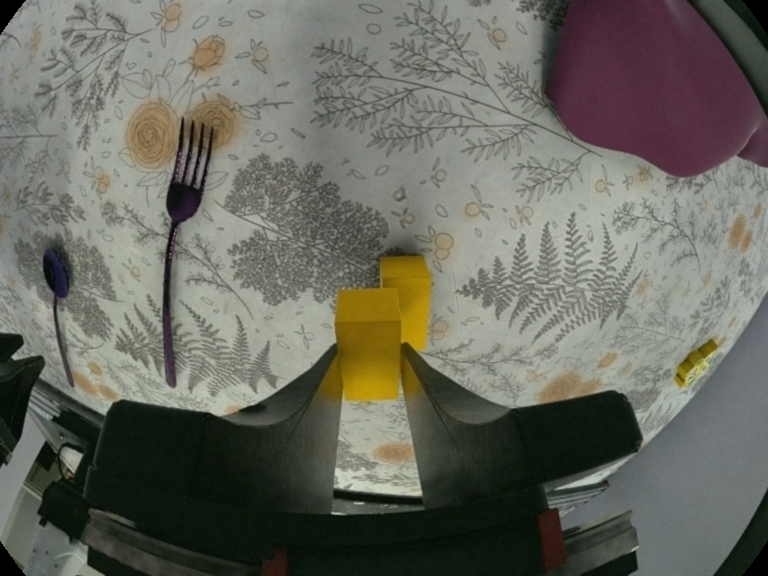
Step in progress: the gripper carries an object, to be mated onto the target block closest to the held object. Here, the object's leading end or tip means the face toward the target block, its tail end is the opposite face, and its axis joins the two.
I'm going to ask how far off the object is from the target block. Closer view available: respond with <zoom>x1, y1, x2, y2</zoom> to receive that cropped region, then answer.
<zoom>250, 240, 440, 430</zoom>
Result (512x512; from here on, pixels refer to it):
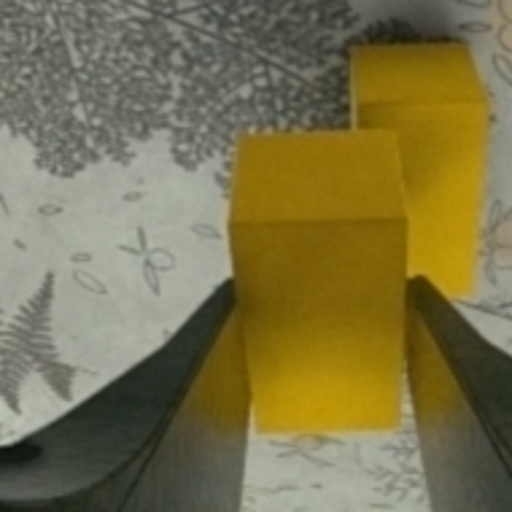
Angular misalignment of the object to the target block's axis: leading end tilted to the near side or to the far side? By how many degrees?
1 degree to the near side
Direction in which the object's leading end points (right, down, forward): [-0.05, -0.53, 0.84]
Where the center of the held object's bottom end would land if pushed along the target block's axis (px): (320, 202)
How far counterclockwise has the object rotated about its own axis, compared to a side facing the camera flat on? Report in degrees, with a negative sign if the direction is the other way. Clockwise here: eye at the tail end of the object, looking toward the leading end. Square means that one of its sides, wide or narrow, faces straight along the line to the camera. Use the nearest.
1
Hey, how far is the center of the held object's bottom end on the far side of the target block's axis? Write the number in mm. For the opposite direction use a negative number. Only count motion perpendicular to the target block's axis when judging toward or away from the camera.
-4.5
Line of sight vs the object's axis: 40 degrees
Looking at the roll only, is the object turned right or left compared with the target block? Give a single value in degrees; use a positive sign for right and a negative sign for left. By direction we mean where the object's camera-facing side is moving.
0
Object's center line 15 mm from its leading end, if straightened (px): (322, 299)
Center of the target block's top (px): (420, 210)
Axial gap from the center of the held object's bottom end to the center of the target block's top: 13.4 mm
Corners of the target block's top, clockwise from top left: (354, 102), (492, 98), (474, 299), (357, 305)
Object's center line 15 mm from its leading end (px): (322, 301)
